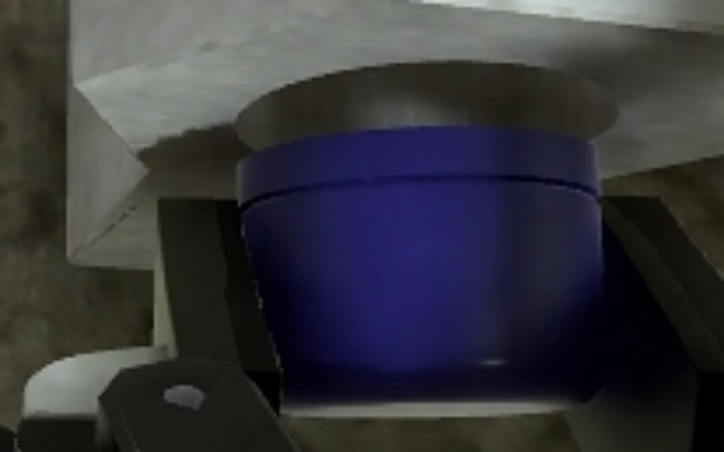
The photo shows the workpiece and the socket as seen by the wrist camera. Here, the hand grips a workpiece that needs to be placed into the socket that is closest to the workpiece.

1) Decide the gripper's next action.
Tilt the workpiece's back end 5 degrees to the near side, pivoting on its leading end. Move the workpiece 1.0 mm right and 1.9 mm to the near side. Then guide it straight in.
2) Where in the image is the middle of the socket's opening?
(424, 123)
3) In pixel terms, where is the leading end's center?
(414, 162)
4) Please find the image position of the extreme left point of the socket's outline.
(235, 131)
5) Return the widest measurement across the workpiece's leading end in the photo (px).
360 px
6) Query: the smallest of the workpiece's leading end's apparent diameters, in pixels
65 px
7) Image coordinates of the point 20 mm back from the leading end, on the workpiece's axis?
(424, 388)
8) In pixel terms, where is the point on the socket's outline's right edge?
(620, 113)
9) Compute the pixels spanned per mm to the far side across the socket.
3.3
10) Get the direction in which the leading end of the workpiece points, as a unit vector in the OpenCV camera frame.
[-0.01, -0.98, 0.19]
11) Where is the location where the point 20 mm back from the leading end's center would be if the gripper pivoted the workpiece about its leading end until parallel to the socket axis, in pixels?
(423, 386)
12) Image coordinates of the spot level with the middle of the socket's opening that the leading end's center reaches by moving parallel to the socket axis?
(412, 129)
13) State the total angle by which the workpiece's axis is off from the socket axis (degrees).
5 degrees
